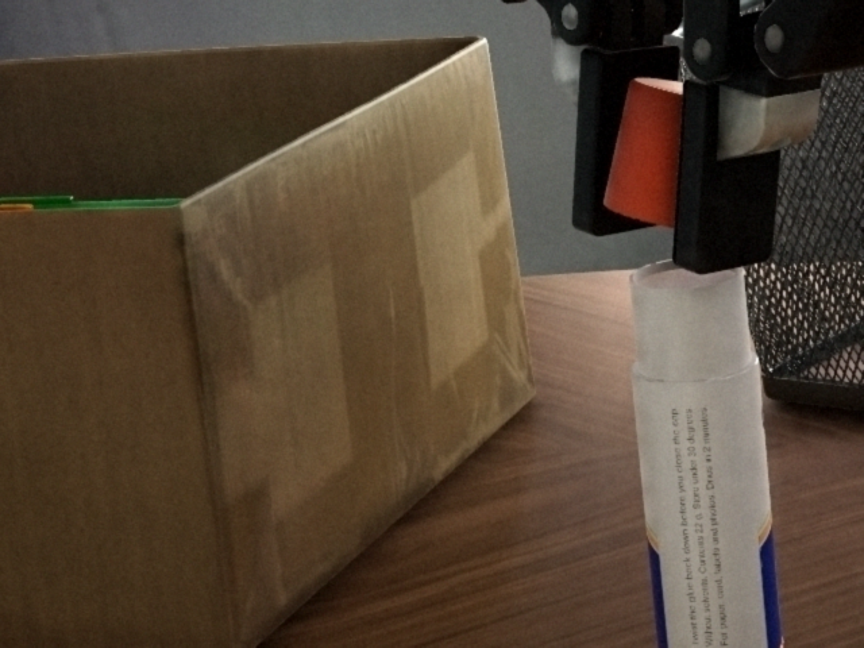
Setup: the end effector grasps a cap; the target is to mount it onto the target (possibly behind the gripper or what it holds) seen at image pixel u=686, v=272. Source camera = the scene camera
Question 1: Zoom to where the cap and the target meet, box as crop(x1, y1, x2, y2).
crop(550, 120, 790, 360)
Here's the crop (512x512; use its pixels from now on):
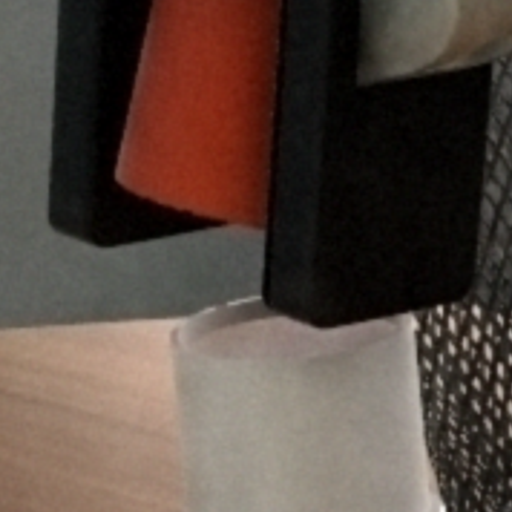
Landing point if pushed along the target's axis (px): [263, 323]
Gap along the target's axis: 11 mm
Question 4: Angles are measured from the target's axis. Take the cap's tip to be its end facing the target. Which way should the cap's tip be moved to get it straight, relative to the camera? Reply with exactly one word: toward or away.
away
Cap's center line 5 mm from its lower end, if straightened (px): [248, 156]
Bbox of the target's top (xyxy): [170, 291, 413, 360]
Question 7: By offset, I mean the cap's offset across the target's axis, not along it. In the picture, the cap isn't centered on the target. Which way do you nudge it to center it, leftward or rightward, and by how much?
Rightward, 3 mm
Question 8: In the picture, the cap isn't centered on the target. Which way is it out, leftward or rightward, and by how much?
Leftward, 3 mm
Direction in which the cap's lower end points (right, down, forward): [-0.19, 0.96, 0.20]
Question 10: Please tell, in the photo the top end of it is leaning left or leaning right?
right
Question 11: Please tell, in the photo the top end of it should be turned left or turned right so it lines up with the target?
left
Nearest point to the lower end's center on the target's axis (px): [280, 208]
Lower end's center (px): [252, 207]
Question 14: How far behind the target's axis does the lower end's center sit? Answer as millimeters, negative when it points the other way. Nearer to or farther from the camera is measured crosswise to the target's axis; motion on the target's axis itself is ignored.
+1
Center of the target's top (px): [291, 324]
